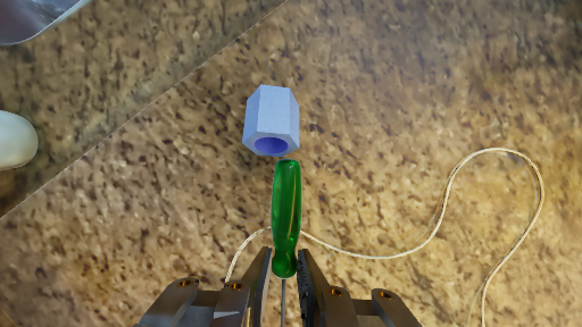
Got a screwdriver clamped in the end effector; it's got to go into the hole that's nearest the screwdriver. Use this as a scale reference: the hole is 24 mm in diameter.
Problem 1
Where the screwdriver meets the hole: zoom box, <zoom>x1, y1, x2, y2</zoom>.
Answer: <zoom>210, 110, 360, 260</zoom>
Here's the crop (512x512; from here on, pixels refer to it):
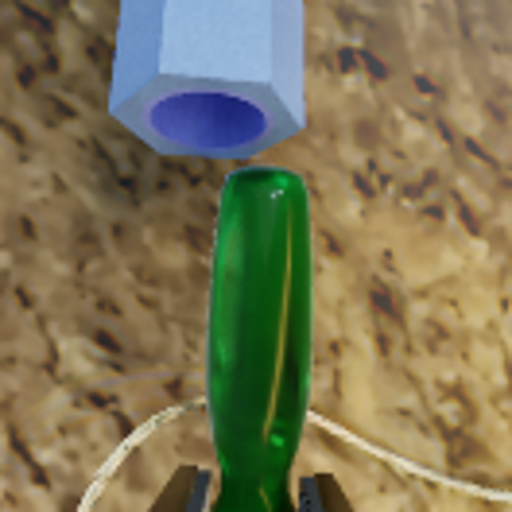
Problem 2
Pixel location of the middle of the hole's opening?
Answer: (208, 122)
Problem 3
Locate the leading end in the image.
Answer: (265, 166)
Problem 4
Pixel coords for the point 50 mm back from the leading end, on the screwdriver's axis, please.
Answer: (258, 395)
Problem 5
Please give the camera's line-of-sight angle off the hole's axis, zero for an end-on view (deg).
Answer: 62.1°
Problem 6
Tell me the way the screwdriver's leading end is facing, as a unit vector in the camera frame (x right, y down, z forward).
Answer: [0.03, -1.00, -0.08]
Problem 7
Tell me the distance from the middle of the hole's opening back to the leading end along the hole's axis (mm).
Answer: 7.1 mm
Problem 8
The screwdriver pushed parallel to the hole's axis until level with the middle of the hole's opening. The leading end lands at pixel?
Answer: (265, 136)
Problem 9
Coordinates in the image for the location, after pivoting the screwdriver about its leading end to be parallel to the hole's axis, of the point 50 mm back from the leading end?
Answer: (261, 416)
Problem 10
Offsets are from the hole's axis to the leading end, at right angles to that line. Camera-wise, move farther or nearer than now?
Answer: Nearer
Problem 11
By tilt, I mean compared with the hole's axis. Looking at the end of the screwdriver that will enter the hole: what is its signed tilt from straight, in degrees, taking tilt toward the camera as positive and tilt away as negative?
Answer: 27.4°
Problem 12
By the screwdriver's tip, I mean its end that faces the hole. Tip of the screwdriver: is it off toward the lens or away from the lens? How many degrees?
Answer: Toward the lens, 27.4°
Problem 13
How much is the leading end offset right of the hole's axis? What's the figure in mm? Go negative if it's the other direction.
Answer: 12.3
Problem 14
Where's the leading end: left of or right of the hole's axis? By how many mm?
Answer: right, 12.3 mm
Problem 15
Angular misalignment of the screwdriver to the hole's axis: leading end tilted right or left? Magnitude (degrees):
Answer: left, 0.3°
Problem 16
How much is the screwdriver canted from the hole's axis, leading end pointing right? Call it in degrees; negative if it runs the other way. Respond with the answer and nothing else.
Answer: -0.3
